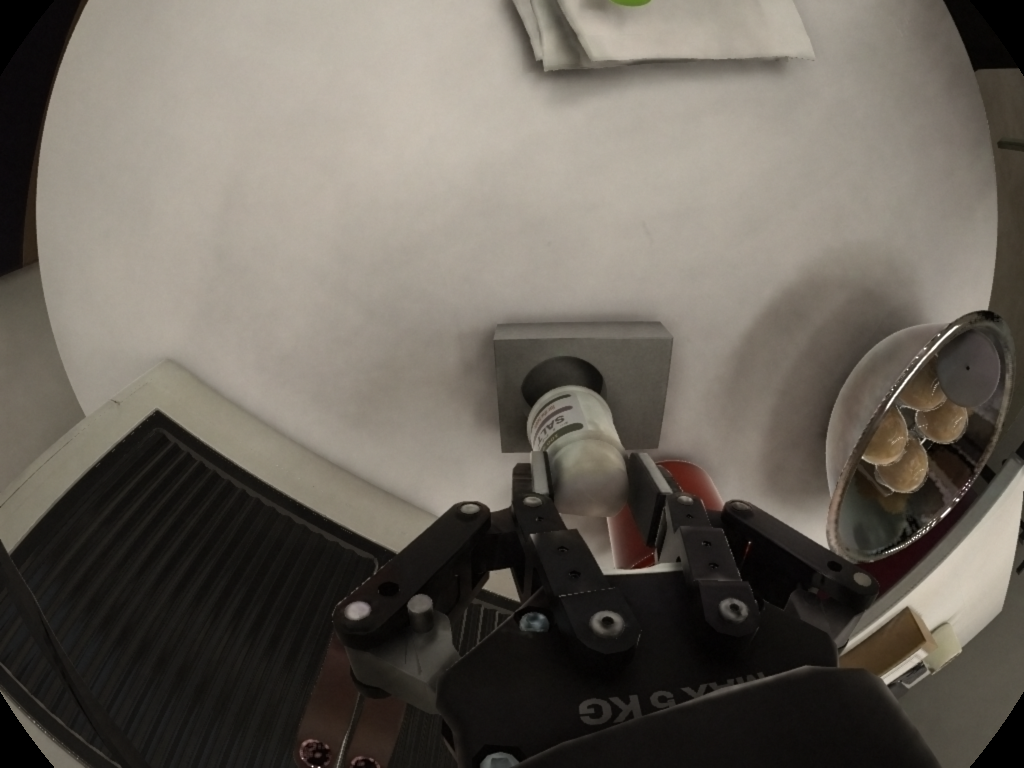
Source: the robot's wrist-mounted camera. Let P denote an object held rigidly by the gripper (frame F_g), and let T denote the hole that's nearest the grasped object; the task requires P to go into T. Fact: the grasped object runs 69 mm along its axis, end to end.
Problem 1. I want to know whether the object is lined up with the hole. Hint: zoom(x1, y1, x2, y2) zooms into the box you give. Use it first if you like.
zoom(420, 280, 740, 600)
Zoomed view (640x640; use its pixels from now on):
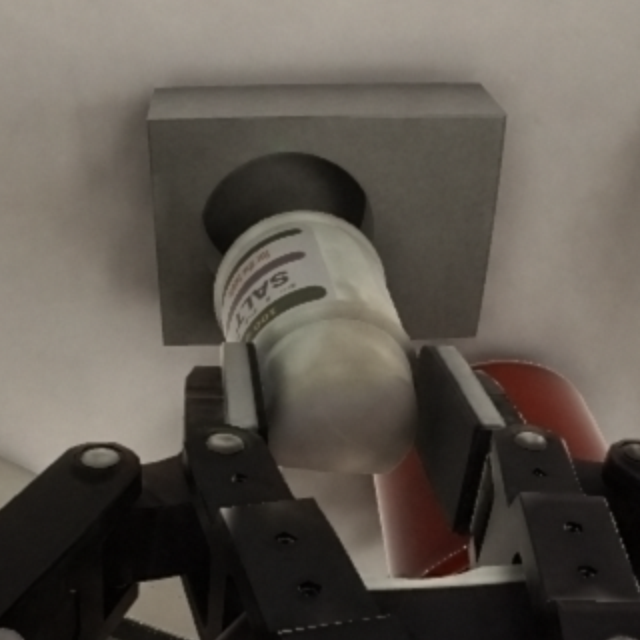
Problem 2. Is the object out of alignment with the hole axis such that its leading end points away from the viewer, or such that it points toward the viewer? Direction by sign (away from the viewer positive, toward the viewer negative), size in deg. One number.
8
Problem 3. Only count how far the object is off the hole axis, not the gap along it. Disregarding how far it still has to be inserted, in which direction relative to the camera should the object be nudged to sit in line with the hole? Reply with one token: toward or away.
toward
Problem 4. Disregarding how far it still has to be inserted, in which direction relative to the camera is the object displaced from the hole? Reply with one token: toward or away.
away
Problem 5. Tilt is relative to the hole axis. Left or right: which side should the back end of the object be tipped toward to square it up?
Left
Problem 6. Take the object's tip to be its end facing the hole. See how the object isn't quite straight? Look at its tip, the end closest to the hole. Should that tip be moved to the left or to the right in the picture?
Right
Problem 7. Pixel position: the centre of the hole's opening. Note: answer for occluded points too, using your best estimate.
x=287, y=233
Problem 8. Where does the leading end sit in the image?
x=299, y=291
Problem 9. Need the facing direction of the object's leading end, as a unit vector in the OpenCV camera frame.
[-0.02, -0.31, 0.95]
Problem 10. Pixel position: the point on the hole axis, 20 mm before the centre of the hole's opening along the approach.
x=292, y=274
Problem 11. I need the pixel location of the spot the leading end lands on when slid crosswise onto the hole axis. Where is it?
x=288, y=244
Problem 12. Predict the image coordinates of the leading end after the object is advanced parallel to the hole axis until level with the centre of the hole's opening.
x=297, y=278
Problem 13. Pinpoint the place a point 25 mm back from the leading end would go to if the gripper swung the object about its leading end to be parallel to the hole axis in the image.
x=306, y=348
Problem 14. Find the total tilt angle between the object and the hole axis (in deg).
9
